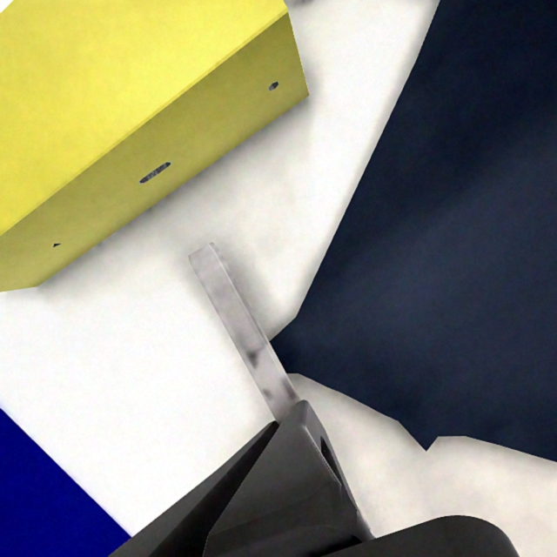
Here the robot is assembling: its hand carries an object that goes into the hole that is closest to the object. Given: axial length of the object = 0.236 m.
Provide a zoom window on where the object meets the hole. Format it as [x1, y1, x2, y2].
[20, 110, 310, 400]
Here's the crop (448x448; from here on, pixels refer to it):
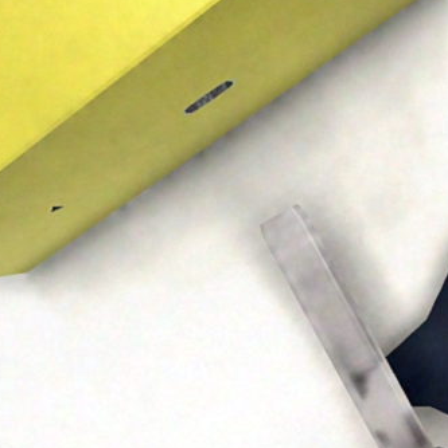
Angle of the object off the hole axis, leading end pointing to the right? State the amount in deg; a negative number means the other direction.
1
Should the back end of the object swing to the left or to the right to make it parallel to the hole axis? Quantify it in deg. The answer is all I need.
Right, 1°
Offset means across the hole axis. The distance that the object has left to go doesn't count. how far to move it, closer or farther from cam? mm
farther, 3.1 mm
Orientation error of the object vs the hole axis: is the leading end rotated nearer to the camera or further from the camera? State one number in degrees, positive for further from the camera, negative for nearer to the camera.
-3
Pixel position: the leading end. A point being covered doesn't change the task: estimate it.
(278, 214)
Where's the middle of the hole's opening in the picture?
(208, 97)
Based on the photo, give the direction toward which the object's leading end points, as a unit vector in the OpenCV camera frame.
[-0.47, -0.88, -0.04]
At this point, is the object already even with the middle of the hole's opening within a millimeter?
No
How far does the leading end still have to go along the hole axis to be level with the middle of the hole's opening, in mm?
31.6 mm
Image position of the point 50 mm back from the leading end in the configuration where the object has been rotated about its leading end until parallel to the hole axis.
(392, 411)
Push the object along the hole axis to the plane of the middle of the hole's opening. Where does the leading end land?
(207, 91)
